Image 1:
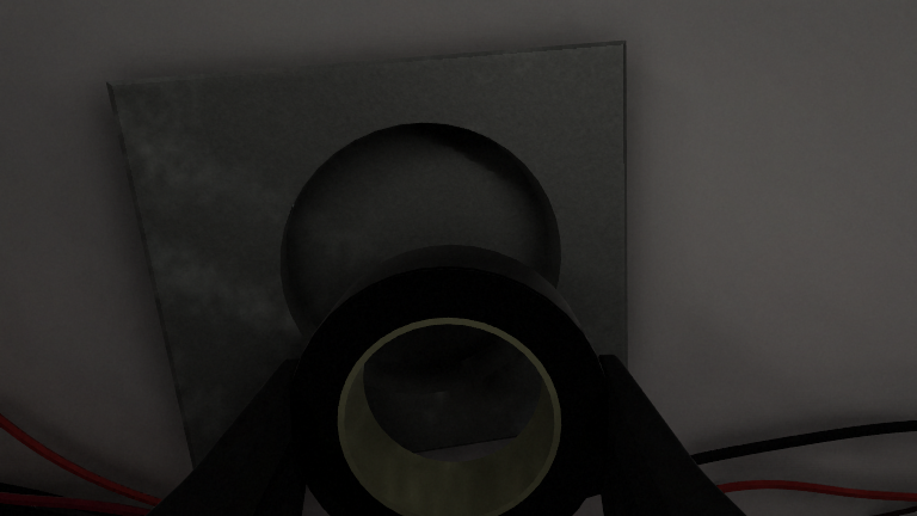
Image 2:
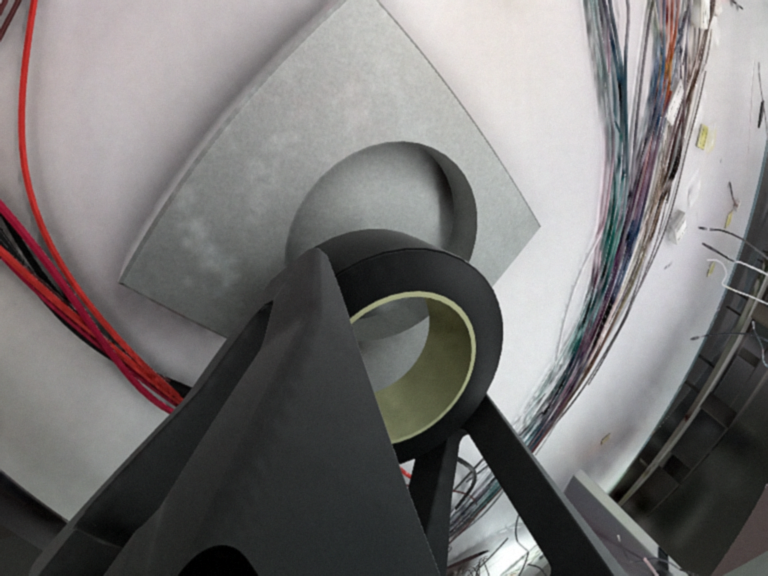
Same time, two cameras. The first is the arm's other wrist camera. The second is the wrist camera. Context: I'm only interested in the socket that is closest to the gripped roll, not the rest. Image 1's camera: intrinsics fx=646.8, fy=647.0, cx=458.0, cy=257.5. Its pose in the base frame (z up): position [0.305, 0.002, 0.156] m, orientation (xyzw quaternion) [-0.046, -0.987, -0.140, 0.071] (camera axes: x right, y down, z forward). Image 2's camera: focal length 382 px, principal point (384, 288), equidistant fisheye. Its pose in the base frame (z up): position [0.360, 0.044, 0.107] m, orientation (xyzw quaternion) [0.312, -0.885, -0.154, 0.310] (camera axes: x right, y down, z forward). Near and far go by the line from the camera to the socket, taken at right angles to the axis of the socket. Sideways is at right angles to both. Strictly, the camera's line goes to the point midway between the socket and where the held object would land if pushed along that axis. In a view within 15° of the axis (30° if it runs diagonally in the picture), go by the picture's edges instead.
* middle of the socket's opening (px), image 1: (425, 266)
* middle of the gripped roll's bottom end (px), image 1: (452, 379)
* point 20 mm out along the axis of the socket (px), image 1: (436, 296)
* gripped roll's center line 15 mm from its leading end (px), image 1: (450, 410)
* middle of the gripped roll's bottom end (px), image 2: (367, 336)
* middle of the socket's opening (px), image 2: (392, 250)
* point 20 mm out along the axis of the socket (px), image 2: (431, 283)
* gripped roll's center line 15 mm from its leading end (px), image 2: (391, 363)
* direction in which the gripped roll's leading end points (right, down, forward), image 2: [-0.40, -0.32, 0.86]
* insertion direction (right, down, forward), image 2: [-0.45, -0.47, 0.76]
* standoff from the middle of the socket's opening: 12.5 mm
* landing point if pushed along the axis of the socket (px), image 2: (349, 312)
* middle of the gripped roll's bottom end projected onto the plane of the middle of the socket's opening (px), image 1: (444, 354)
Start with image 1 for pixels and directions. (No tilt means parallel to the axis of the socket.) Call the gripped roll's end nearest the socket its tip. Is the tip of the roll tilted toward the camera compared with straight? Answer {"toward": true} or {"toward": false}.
{"toward": false}
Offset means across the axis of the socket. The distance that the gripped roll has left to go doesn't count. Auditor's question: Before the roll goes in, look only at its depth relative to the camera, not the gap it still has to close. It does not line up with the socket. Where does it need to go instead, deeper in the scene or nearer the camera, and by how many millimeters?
Nearer the camera, 21.4 mm
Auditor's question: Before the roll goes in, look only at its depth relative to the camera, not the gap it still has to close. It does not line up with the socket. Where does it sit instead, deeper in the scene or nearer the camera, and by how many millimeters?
Deeper in the scene, 21.4 mm
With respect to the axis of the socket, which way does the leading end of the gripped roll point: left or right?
right
